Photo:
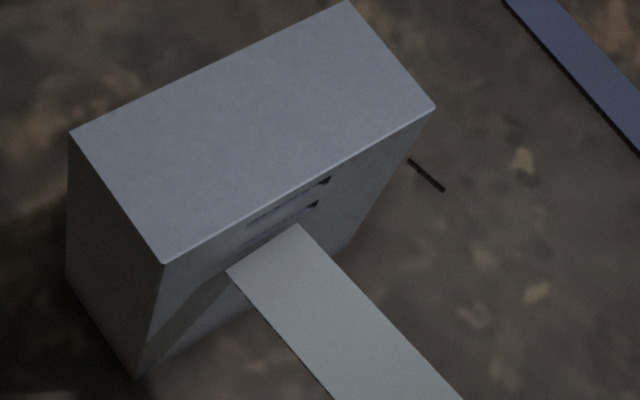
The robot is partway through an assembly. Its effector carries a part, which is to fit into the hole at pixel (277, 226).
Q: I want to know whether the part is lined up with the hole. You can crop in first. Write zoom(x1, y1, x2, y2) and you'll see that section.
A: zoom(160, 90, 470, 400)
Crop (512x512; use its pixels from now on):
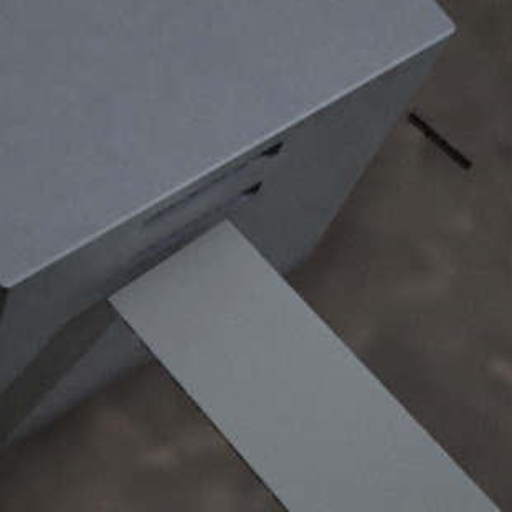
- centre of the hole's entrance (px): (194, 225)
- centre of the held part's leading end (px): (167, 259)
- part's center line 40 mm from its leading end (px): (351, 462)
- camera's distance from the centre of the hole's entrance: 22.6 cm
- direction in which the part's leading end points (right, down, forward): [-0.62, -0.63, 0.47]
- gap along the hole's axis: 2.2 mm
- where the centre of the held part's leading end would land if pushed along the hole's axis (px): (158, 247)
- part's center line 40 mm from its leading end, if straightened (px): (338, 492)
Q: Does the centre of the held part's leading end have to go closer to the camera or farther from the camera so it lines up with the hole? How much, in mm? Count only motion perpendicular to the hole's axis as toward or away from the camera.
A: farther, 2.2 mm
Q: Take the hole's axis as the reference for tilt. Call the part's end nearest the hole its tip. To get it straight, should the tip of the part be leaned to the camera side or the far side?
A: Lean it 15° to the camera side.
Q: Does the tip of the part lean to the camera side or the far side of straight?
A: It leans to the far side, by 15°.
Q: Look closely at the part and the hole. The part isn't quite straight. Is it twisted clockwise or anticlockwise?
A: anticlockwise
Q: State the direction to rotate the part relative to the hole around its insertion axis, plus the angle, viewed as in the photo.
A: clockwise, 8°
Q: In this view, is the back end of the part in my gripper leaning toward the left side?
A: No
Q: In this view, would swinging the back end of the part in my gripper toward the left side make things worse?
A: No
